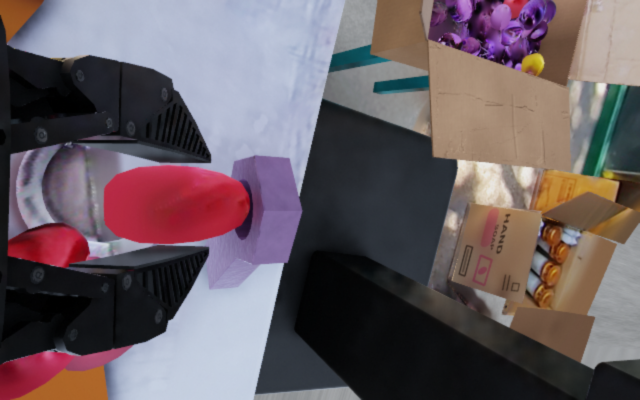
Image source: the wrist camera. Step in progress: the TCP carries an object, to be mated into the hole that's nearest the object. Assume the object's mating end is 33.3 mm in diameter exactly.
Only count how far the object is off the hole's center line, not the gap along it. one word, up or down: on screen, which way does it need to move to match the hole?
down

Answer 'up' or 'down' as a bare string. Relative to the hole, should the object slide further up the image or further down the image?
down

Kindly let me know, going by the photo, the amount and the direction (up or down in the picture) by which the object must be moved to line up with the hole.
Down, 3.0 mm

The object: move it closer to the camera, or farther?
Farther

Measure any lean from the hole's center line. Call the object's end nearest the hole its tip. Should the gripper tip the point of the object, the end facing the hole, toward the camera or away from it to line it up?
Away from it

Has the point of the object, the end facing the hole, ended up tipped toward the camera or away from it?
Toward the camera
